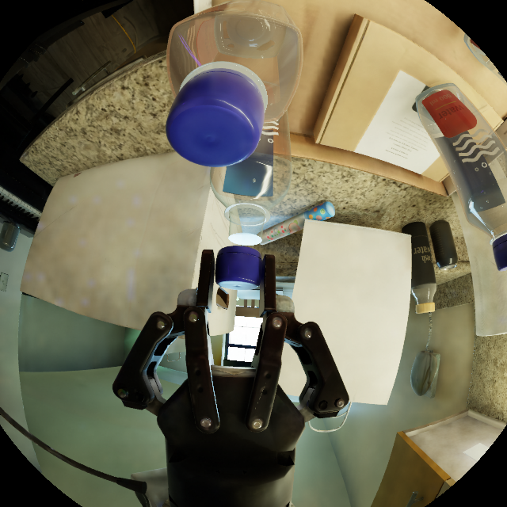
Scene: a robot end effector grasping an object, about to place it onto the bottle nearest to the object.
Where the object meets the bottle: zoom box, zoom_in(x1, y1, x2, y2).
zoom_in(200, 200, 300, 300)
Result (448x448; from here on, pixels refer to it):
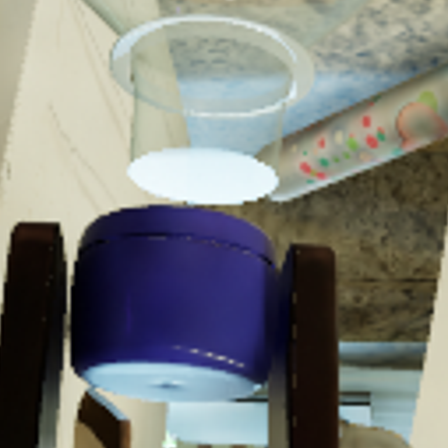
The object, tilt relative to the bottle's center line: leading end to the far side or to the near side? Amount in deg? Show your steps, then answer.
If it were straight, the object would be seen about 72° from end-on
It's seen about 68° from end-on
Its rear end leans 72 - 68 = 4° to the near side, so its leading end points to the far side
Final answer: 4° to the far side
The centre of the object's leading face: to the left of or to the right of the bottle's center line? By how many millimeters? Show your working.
Leading end at (178, 243), bottle at (202, 178)
Gap along the axis ≈ 9.7 mm
Pushed straight on, it lands at (183, 184)
Its miss has a component of 18.6 px left
Scale that way ≈ 6.46 px/mm
Offset = 18.6 / 6.46 = 2.9 mm
Final answer: 2.9 mm left
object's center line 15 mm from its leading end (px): (171, 337)
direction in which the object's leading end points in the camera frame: [0.05, -0.93, 0.37]
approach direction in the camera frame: [0.06, -0.95, 0.31]
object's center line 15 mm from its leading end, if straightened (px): (171, 339)
